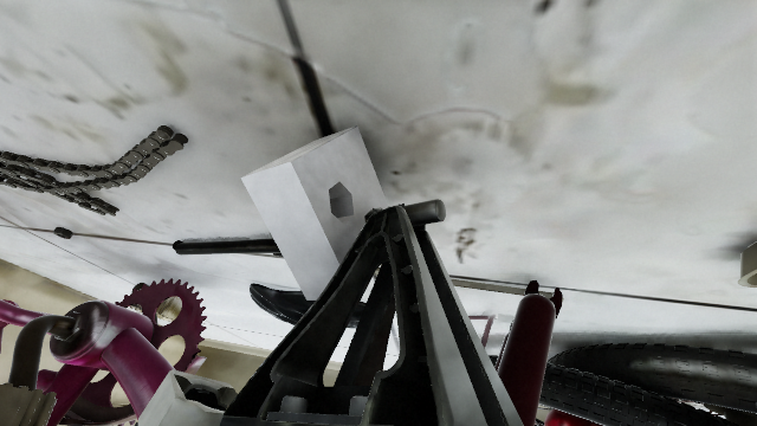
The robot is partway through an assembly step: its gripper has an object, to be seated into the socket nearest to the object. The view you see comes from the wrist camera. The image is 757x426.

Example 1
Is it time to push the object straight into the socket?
No. Swing the object's tail end 4 deg further from the camera, pivoting on its leading end. Move the object 10.2 mm toward the top of the picture and 7.8 mm nearer to the camera. Then push it straight in.
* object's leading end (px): (371, 223)
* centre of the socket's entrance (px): (341, 202)
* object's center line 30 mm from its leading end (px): (437, 210)
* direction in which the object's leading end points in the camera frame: [-0.80, 0.17, 0.57]
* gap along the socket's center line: 6.9 mm
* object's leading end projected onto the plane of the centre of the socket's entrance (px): (357, 225)
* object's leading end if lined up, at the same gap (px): (356, 199)
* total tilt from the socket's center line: 5 deg
